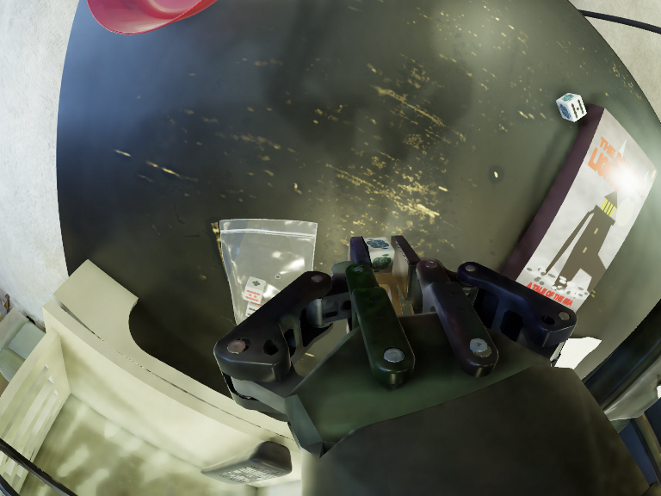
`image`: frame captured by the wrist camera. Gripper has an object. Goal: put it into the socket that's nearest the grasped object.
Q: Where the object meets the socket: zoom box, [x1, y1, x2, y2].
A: [320, 210, 420, 310]
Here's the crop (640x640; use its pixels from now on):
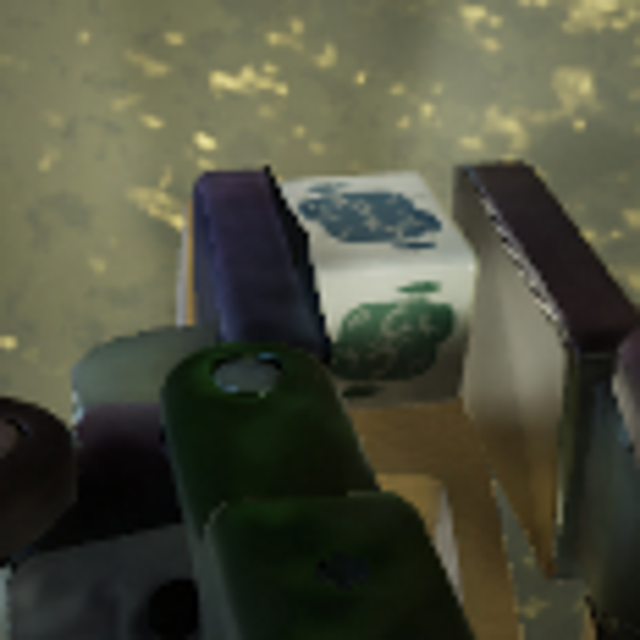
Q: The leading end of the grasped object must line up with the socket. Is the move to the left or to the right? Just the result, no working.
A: Right
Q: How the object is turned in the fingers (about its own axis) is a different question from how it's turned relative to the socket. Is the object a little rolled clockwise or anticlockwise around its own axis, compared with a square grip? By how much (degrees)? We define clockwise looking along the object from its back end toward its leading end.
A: 8° anticlockwise
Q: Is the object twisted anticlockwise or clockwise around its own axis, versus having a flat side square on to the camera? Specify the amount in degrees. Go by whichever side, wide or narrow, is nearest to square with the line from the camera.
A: 22° anticlockwise
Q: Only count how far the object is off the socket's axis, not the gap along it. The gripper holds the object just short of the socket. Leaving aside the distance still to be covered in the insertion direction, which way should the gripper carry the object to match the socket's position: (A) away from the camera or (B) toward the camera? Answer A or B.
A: B
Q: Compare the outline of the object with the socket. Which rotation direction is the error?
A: Counterclockwise
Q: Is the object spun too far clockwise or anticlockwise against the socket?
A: anticlockwise
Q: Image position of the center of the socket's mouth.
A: (349, 539)
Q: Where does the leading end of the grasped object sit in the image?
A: (352, 364)
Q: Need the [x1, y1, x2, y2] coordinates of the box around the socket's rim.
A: [241, 469, 466, 613]
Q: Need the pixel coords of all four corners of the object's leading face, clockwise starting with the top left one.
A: (246, 322), (407, 309), (463, 406), (292, 423)
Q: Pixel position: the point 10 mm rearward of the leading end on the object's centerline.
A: (365, 272)
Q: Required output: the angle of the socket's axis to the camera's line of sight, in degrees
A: 50
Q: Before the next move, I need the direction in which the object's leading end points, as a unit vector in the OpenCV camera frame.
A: [-0.03, 0.85, 0.52]
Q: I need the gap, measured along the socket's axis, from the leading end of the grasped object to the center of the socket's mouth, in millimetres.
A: 17.2
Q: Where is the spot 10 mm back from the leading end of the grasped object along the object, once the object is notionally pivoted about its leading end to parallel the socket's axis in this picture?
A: (364, 272)
